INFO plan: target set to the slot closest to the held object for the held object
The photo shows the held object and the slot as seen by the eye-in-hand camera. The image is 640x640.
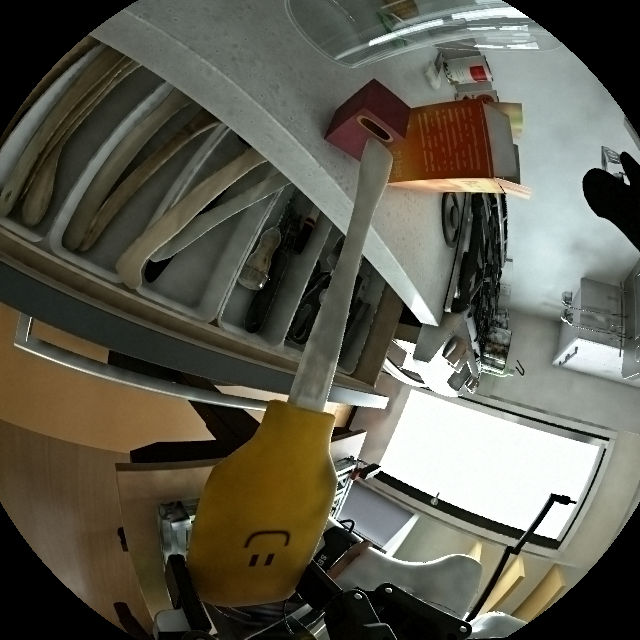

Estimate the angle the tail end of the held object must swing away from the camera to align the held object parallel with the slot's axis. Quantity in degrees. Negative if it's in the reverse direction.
14
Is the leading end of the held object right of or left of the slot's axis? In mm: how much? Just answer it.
Right, 6.6 mm
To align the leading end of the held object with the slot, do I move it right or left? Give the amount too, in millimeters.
Left, 6.6 mm
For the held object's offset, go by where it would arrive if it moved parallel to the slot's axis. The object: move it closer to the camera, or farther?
Closer
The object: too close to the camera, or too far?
Too far
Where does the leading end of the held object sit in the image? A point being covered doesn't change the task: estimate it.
[381, 146]
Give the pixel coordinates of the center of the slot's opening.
[375, 129]
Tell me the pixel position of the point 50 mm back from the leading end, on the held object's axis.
[368, 194]
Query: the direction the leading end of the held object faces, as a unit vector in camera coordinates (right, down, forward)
[0.28, -0.92, 0.26]
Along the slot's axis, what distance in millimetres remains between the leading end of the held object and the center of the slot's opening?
8.9 mm
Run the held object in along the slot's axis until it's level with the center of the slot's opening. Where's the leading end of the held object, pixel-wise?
[383, 138]
